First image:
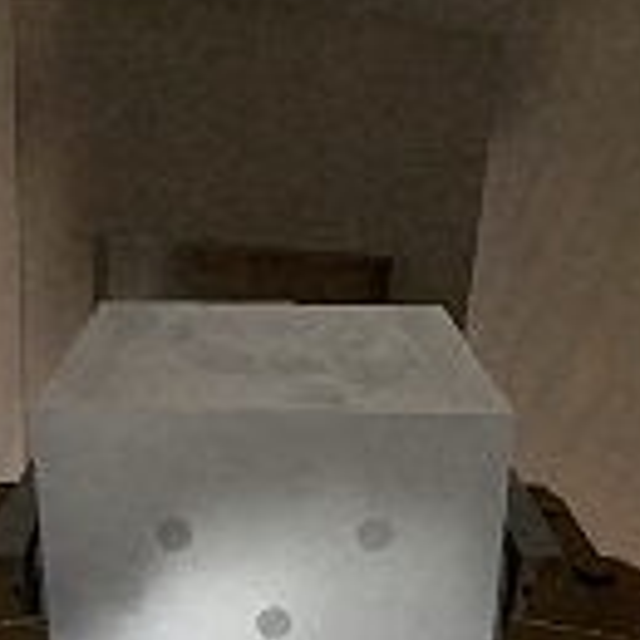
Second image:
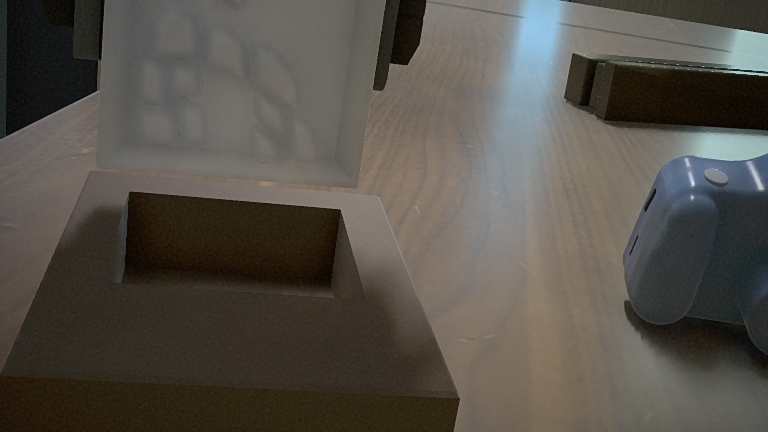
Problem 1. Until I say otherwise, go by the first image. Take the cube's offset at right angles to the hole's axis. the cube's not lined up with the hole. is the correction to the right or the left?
to the left

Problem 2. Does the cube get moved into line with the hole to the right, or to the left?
left

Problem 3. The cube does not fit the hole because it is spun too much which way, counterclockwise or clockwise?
counterclockwise

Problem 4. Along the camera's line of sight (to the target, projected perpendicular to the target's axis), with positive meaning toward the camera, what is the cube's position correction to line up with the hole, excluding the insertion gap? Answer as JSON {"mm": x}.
{"mm": 4.6}
